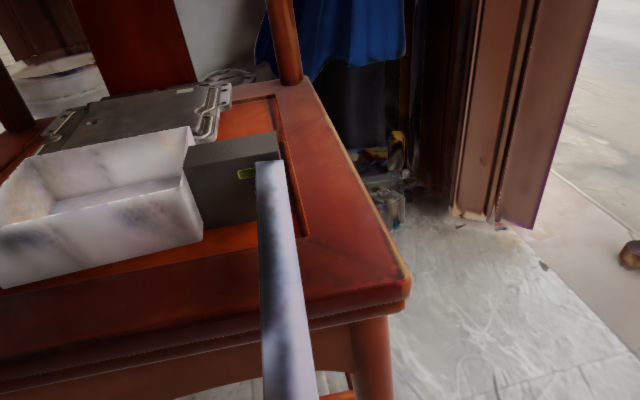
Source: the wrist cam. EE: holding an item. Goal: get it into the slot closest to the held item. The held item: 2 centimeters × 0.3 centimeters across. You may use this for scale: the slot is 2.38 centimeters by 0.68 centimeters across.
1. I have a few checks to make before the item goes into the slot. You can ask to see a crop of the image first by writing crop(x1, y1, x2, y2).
crop(210, 90, 330, 210)
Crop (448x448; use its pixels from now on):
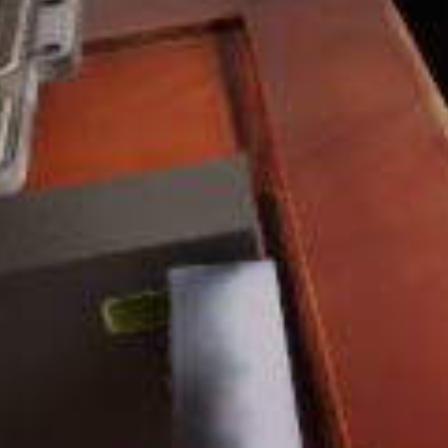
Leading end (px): [221, 271]
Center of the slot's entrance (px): [171, 305]
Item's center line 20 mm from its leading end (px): [226, 329]
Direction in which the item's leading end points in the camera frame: [-0.15, -0.59, 0.79]
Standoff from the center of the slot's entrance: 3 mm
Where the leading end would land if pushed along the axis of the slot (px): [220, 262]
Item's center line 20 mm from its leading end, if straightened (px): [226, 326]
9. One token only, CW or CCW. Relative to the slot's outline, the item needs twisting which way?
CCW
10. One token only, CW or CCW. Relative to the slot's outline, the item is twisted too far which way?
CW
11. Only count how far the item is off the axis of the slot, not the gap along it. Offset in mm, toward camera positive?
9 mm
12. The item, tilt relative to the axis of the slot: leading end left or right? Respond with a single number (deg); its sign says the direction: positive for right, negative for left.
-0.2
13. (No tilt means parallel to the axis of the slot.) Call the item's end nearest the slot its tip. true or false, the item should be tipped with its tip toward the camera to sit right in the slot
false
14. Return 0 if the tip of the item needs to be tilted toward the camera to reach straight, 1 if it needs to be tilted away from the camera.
1
